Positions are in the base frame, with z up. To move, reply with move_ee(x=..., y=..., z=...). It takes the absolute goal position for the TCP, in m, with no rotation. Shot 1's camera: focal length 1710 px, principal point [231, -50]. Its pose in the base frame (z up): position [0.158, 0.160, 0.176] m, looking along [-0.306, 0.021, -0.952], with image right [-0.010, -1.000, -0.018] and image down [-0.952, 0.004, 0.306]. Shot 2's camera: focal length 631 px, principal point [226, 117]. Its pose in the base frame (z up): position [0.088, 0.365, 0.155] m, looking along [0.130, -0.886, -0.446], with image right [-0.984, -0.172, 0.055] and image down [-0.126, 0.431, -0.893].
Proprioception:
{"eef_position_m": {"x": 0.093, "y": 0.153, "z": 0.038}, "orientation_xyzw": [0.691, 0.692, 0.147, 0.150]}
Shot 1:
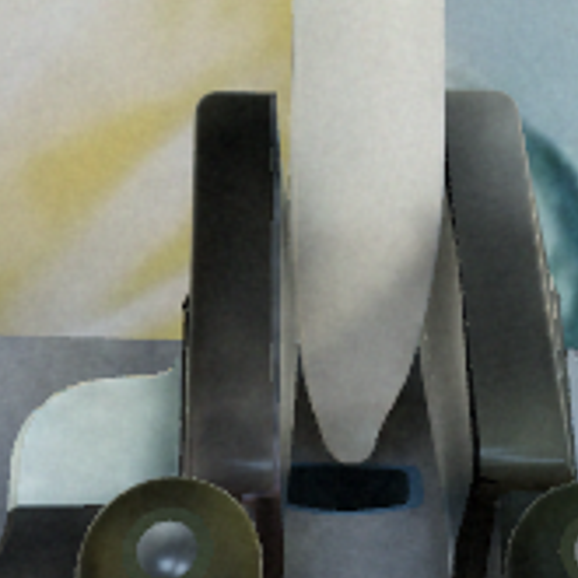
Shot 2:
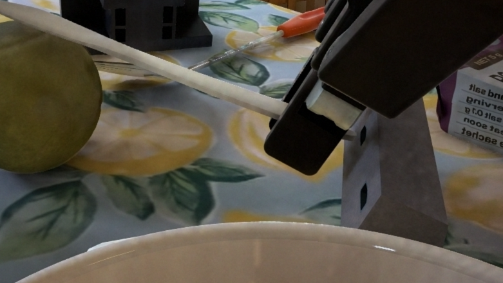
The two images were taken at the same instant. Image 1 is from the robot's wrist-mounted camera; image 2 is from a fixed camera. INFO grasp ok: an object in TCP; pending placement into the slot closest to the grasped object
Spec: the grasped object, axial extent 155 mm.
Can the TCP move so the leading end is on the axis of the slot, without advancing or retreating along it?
move_ee(x=0.092, y=0.154, z=0.040)
